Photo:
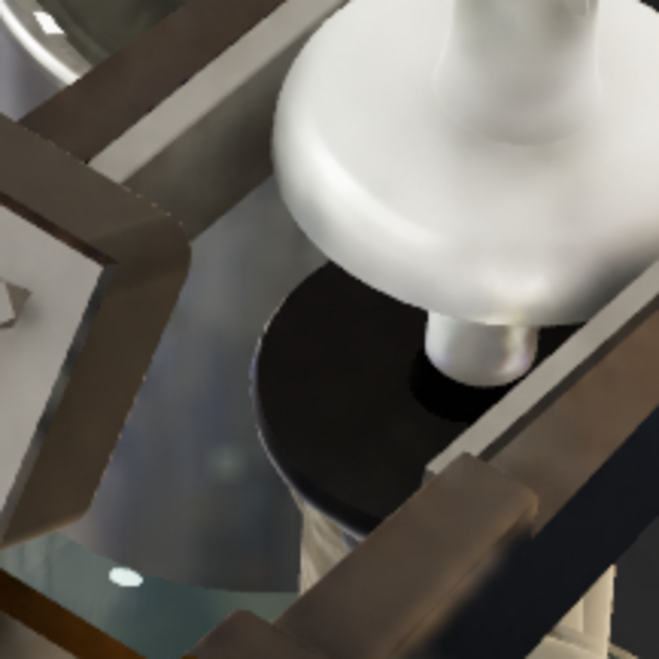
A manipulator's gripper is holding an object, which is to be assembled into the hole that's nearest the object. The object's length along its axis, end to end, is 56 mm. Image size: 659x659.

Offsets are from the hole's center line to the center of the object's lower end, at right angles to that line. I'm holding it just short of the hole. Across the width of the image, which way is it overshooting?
To the right.
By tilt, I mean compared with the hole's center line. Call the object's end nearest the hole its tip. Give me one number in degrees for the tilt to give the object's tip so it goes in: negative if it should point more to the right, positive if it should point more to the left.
-3°
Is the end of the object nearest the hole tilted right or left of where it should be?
left
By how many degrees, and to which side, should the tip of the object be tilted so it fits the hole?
3° to the right
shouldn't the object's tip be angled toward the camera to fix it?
no
